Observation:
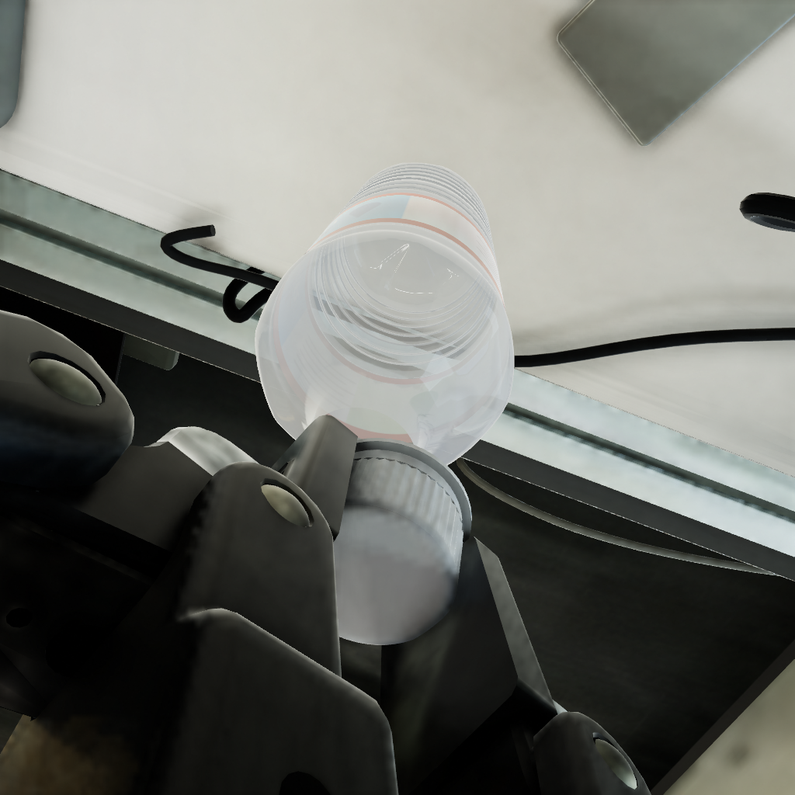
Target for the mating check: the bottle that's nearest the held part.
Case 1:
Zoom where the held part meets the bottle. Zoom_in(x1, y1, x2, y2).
zoom_in(140, 280, 560, 700)
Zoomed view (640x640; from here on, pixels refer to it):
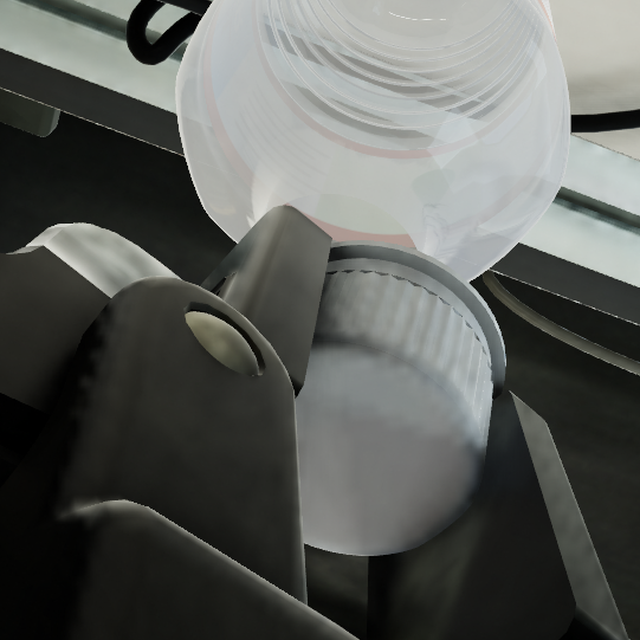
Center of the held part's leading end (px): (375, 352)
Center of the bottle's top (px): (346, 224)
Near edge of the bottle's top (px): (361, 148)
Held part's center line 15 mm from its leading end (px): (346, 446)
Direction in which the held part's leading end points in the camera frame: [0.17, -0.42, 0.89]
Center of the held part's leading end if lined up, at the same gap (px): (308, 371)
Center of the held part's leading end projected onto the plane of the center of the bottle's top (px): (400, 207)
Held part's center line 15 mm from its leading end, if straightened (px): (359, 451)

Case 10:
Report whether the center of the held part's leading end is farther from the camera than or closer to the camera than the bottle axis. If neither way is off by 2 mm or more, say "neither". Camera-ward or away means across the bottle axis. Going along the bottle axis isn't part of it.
Closer

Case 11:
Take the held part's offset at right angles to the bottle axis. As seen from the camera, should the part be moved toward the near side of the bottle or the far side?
far

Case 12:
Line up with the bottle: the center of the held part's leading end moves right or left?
Left
